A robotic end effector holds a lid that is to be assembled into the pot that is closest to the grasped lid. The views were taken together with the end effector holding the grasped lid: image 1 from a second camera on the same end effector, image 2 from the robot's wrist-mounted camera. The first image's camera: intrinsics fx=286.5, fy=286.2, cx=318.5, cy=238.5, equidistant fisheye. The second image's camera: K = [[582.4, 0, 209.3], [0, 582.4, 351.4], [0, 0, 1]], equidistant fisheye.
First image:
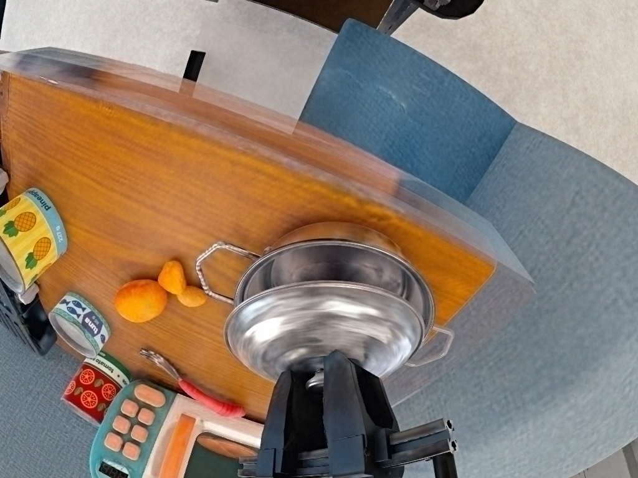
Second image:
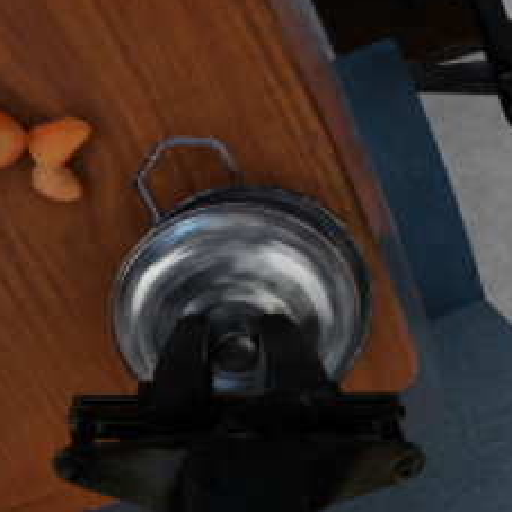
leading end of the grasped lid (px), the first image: [325, 344]
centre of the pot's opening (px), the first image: [333, 326]
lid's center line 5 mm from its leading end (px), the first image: [325, 353]
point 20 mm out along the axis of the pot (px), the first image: [330, 360]
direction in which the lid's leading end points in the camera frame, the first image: [0.00, -0.62, 0.78]
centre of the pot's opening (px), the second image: [249, 310]
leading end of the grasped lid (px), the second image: [236, 321]
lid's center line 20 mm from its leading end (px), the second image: [237, 349]
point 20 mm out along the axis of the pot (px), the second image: [251, 330]
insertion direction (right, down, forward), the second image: [0.03, -0.42, 0.91]
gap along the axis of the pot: 8.1 mm
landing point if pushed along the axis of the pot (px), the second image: [236, 313]
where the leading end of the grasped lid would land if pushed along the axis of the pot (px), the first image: [326, 331]
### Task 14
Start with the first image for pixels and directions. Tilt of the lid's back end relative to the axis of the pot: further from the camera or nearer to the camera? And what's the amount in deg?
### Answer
further, 6°
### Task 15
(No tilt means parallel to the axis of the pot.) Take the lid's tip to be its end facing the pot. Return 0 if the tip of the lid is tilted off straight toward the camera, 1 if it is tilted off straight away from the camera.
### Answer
0
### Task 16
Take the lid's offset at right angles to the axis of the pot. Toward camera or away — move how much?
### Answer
4.3 mm toward the camera.
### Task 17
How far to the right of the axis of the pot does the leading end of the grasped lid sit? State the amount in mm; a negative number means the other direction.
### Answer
-2.9
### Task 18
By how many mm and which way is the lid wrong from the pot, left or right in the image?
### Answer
2.9 mm left
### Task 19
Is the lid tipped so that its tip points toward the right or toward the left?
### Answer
Its tip points toward the left.
